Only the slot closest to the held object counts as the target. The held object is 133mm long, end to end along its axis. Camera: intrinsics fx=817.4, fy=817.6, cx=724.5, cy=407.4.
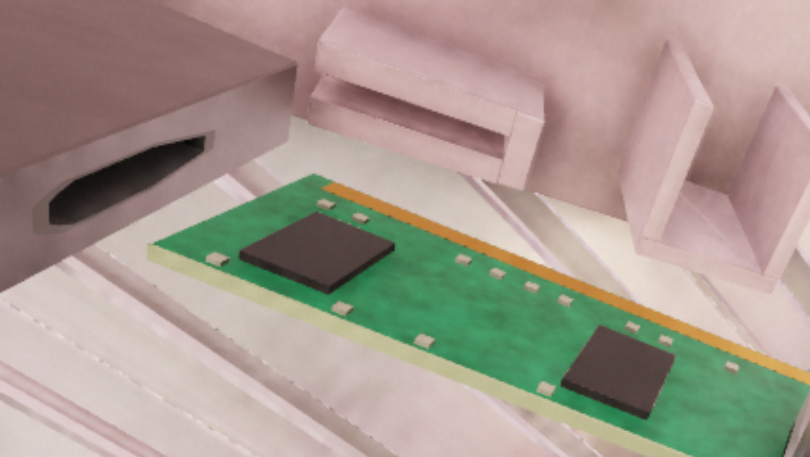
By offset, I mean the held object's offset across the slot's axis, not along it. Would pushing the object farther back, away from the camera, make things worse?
No
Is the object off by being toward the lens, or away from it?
Toward the lens, 15.3 mm.
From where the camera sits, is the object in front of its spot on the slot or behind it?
in front
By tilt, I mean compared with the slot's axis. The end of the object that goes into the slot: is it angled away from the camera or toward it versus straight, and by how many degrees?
Away from the camera, 7.1°
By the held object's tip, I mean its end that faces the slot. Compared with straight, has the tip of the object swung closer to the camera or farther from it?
farther
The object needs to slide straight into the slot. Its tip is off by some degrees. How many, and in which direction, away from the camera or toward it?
7.1 degrees, away from the camera.
